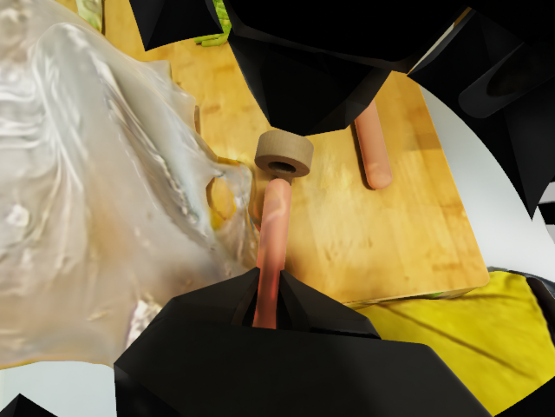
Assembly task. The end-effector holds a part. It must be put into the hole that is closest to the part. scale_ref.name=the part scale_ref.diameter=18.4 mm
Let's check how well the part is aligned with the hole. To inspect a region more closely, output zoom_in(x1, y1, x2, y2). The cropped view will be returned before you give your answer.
zoom_in(200, 150, 340, 290)
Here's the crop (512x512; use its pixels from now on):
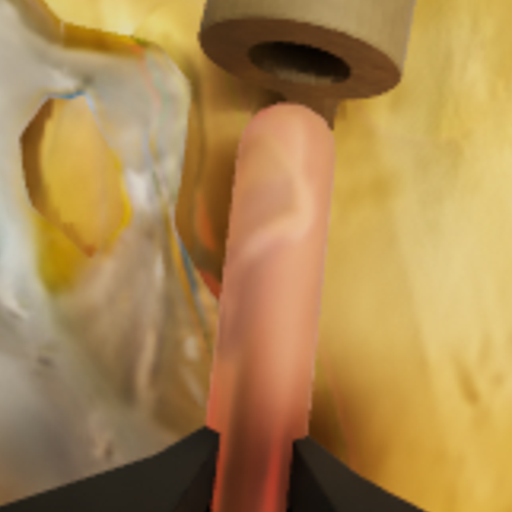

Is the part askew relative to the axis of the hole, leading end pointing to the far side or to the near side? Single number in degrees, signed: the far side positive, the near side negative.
-1

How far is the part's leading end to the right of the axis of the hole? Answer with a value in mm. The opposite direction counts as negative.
0.3

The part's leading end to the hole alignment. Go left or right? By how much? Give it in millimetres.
left, 0.3 mm

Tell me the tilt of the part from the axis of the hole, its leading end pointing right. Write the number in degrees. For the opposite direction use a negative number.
-5

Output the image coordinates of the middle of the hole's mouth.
[299, 64]

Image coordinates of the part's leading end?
[292, 104]

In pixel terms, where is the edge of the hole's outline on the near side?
[303, 43]

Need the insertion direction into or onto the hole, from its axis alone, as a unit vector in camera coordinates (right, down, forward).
[0.19, -0.97, 0.12]

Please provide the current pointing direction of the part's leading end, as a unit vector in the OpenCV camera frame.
[0.11, -0.99, 0.10]

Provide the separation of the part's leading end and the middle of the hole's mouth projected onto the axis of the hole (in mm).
6.9 mm

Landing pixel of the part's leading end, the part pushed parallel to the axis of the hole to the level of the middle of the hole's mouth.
[299, 70]

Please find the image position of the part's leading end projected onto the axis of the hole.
[292, 99]
